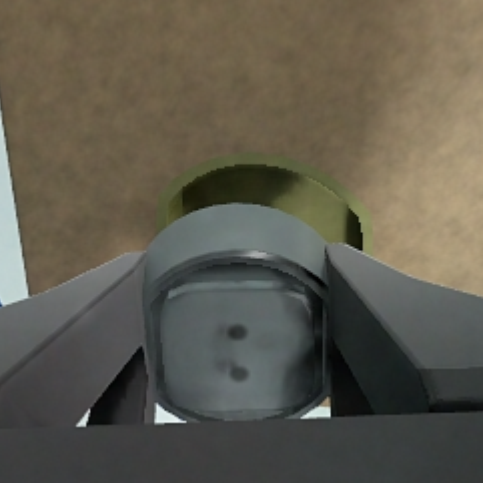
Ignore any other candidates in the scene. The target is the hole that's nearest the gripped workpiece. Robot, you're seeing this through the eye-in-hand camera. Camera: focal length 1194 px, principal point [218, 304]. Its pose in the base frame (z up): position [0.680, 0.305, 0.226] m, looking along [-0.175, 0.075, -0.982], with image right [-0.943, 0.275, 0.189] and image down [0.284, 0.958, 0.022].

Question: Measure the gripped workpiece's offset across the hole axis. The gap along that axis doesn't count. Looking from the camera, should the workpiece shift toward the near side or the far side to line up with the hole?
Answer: Far side
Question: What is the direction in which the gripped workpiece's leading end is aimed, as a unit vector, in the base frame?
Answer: [-0.32, -0.47, -0.82]
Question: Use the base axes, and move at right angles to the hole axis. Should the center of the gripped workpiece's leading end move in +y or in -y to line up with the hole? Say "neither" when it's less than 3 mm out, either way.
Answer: +y
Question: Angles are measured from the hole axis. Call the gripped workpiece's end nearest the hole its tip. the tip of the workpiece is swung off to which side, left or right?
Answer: left
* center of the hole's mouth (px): [263, 264]
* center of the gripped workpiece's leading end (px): [238, 291]
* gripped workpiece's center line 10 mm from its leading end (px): [238, 335]
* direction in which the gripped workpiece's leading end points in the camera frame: [0.02, -0.56, 0.83]
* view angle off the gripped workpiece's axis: 34°
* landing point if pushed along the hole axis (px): [263, 234]
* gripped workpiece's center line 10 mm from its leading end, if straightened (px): [220, 333]
